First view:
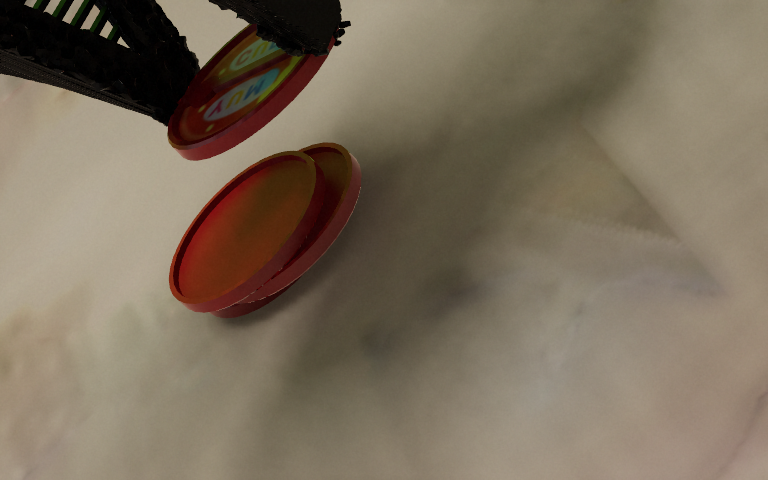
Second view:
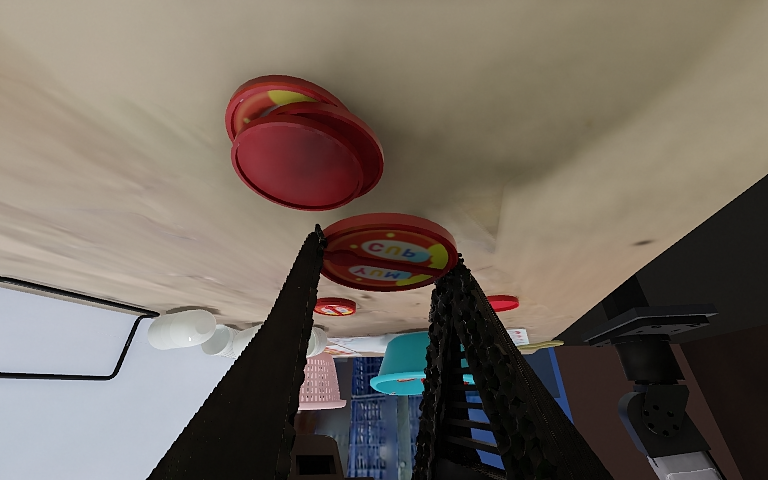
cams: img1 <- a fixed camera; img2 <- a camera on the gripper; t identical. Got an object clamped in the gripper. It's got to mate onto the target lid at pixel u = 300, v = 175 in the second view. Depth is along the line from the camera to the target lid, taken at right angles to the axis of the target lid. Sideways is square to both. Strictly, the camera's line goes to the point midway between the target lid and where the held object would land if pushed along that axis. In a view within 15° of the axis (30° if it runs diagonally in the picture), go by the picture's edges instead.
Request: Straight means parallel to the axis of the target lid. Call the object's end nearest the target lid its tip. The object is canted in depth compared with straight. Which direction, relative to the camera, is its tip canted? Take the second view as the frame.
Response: Away from the camera

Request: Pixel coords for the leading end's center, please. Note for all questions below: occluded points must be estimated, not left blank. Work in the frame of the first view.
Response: (257,82)

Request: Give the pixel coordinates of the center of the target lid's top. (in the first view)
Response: (241,225)

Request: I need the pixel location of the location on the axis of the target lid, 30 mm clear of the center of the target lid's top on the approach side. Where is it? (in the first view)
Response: (160,150)

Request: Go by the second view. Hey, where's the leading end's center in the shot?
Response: (384,255)

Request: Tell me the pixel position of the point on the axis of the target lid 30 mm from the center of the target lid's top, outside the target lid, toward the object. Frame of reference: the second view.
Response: (287,242)

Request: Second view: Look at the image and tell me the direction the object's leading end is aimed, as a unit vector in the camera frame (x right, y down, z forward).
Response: [0.00, -0.85, 0.53]

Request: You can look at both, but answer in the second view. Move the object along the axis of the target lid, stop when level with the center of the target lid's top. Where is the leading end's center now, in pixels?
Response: (385,183)

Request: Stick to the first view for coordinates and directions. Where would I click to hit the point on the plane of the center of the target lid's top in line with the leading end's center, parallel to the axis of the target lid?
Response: (343,169)

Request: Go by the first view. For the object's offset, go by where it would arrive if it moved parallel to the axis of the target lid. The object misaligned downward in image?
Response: No
